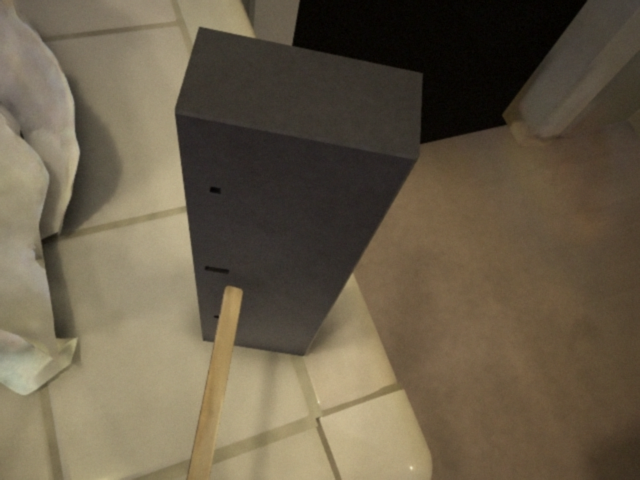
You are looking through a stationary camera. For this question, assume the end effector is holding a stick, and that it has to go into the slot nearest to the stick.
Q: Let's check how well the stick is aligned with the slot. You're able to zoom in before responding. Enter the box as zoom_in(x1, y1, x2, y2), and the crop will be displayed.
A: zoom_in(140, 240, 290, 390)
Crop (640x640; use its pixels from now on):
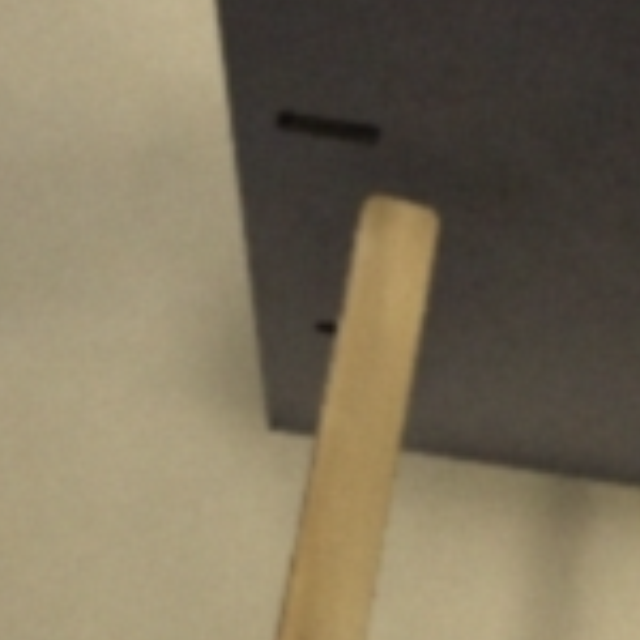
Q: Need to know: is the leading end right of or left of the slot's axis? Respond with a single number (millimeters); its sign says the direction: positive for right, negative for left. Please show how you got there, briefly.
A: Leading end at (402, 205), slot at (328, 128)
Gap along the axis ≈ 3.8 mm
Pushed straight in, it lands at (413, 151)
Its miss has a component of 88.3 px right
Scale that way ≈ 15.37 px/mm
Offset = 88.3 / 15.37 = 5.7 mm
So: 5.7
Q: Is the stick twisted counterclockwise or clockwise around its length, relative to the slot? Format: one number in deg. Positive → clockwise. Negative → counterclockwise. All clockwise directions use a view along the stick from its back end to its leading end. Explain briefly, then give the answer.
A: Across its leading end, its midline runs from (364, 194) to (440, 215)
Matched to the slot, that would run from (363, 198) to (442, 211)
So it's rolled about 14° clockwise
So: 14
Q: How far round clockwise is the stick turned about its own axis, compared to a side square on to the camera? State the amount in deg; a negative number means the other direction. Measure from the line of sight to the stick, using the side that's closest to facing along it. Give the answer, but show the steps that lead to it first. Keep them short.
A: Across its leading end, its midline runs from (364, 194) to (440, 215)
Square to the camera, that would run from (363, 197) to (442, 212)
So it's rolled about 12° clockwise
So: 12
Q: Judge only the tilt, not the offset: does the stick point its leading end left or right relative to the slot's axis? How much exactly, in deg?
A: 0°
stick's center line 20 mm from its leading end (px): (342, 499)
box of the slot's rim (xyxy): [275, 111, 381, 143]
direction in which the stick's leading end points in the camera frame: [0.10, -0.86, 0.51]
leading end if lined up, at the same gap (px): (316, 182)
